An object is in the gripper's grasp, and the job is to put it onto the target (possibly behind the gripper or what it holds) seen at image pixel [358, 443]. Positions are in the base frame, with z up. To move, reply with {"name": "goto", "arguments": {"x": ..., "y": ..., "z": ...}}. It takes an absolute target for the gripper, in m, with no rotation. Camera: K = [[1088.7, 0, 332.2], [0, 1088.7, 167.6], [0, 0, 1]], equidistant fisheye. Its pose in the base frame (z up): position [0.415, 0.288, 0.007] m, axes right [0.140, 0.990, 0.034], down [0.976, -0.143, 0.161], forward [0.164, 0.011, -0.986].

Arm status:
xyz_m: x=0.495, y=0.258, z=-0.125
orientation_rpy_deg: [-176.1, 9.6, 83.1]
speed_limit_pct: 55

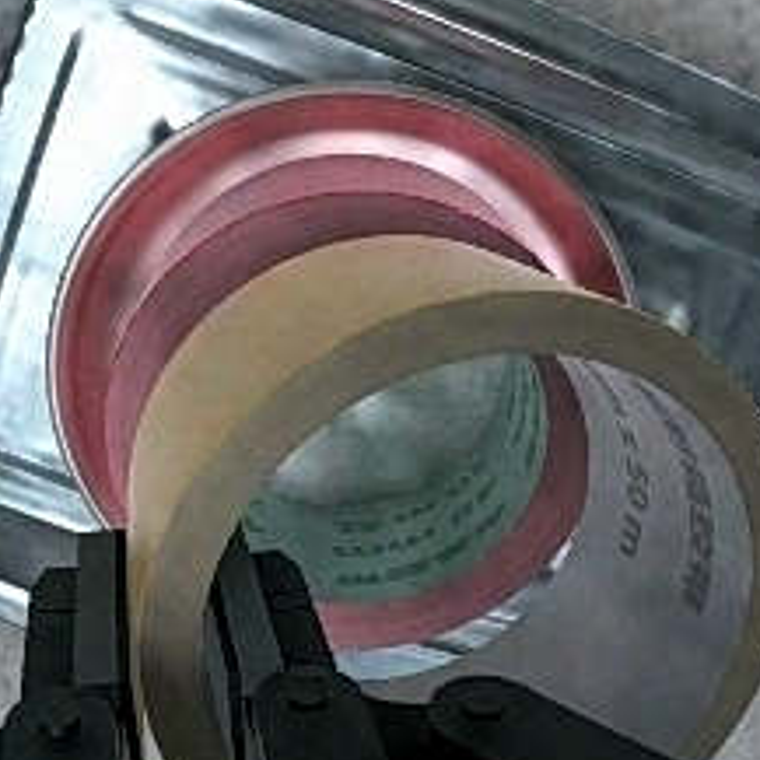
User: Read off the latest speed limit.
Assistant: 55%

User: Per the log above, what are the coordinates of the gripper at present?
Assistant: x=0.495, y=0.258, z=-0.125

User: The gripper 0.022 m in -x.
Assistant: {"name": "goto", "arguments": {"x": 0.473, "y": 0.258, "z": -0.125}}
